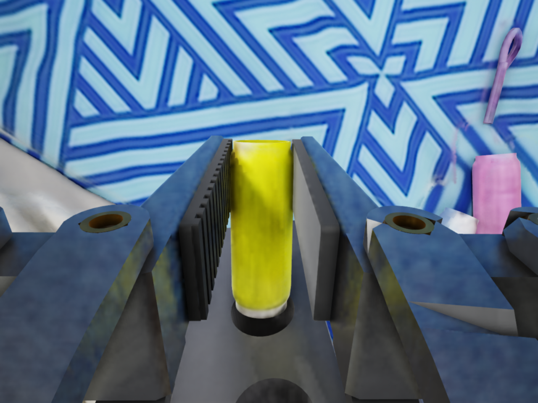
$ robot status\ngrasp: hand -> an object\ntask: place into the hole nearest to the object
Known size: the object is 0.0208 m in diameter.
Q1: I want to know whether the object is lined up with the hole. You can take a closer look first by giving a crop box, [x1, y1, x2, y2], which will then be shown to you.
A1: [40, 93, 350, 403]
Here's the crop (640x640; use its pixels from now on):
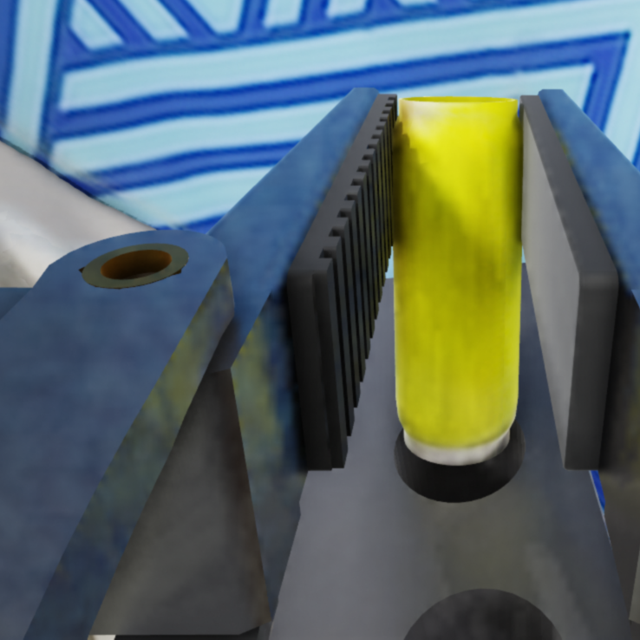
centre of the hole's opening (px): (459, 446)
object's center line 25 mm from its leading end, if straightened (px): (442, 320)
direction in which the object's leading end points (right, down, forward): [-0.01, 0.97, 0.23]
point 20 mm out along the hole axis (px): (449, 361)

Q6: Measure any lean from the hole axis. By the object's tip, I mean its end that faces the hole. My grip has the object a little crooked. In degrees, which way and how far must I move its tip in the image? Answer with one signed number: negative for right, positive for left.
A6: -7°
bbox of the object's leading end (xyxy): [404, 408, 509, 465]
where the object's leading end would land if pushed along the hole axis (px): (459, 454)
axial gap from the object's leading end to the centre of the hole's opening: 5 mm

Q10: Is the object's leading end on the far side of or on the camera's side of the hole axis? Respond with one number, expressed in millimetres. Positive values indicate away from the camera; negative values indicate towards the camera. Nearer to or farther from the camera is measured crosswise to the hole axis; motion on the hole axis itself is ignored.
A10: -2

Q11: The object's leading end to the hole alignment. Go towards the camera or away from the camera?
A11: away

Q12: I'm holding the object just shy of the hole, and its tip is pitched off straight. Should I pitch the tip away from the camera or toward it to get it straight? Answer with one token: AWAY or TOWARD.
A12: AWAY
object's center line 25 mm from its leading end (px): (457, 298)
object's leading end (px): (456, 434)
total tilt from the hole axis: 17°
